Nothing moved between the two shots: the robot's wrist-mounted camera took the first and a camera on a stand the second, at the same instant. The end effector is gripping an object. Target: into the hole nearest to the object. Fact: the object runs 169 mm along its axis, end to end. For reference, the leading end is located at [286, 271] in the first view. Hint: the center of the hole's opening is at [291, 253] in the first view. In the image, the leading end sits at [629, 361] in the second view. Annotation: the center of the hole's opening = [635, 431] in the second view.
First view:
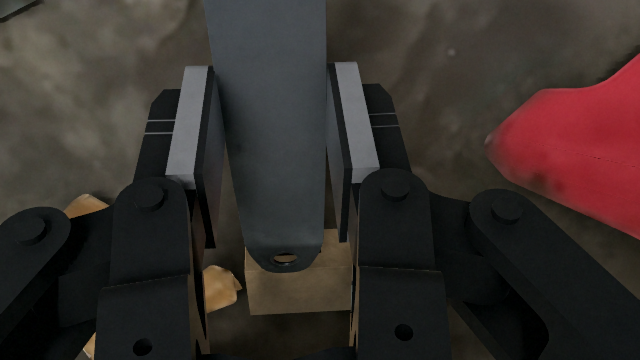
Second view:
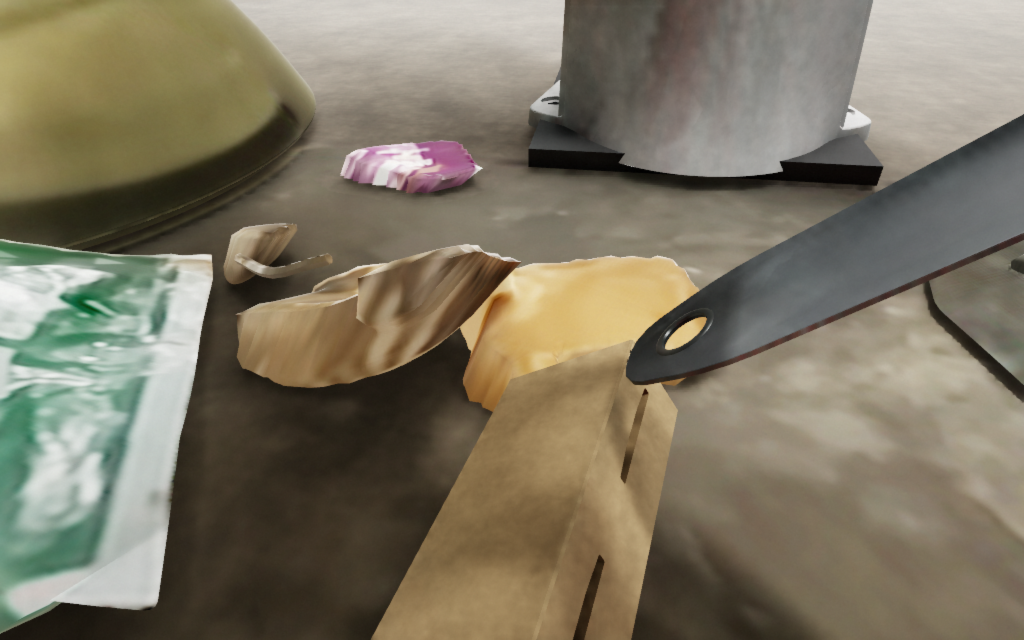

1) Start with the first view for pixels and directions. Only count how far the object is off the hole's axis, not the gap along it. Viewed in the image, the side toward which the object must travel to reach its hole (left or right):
Right
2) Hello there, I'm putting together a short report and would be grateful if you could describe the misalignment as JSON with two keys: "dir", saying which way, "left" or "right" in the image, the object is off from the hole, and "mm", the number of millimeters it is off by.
{"dir": "left", "mm": 2.2}
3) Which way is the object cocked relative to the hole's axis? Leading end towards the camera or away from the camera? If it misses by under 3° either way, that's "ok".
Away
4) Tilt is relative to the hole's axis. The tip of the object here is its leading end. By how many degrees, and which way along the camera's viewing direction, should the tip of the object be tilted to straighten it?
8.5° toward the camera
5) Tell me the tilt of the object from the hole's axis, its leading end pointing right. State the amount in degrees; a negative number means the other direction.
+0.7
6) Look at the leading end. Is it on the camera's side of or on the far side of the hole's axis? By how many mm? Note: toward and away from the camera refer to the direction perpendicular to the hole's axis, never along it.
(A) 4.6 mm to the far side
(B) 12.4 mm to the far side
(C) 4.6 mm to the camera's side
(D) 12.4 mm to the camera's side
D
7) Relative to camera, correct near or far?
Far
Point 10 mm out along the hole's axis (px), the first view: [291, 236]
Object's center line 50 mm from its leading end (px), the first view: [280, 193]
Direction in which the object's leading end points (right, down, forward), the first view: [-0.01, 0.59, 0.81]
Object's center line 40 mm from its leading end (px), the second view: [879, 240]
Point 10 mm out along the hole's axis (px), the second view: [688, 418]
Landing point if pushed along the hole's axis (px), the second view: [602, 369]
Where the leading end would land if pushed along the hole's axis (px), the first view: [286, 280]
